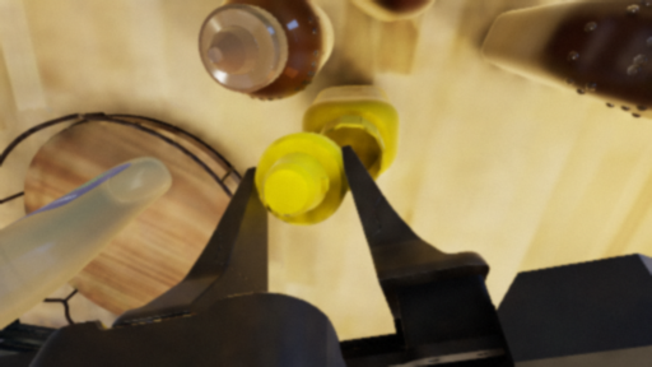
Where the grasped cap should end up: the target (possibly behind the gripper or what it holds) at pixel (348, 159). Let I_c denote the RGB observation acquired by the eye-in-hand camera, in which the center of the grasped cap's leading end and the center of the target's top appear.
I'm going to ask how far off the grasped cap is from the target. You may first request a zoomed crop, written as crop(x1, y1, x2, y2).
crop(220, 100, 450, 330)
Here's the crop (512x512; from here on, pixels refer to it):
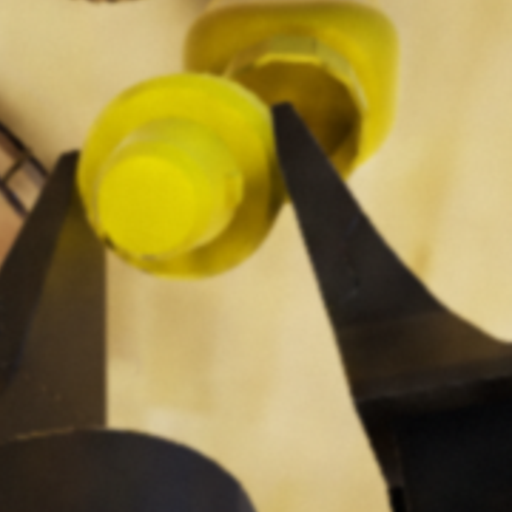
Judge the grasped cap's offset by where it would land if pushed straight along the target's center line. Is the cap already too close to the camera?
No
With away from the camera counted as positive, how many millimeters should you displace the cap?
-10 mm
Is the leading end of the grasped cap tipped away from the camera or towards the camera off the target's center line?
away
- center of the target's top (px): x=287, y=132
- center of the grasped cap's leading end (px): x=194, y=169
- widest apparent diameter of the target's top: 162 px
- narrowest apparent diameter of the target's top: 150 px
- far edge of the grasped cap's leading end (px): x=173, y=259
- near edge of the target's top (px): x=305, y=54
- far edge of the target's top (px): x=270, y=203
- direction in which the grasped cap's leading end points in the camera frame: [0.12, -0.16, 0.98]
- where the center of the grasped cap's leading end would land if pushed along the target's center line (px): x=197, y=157
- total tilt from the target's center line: 15.4°
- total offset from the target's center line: 21 mm
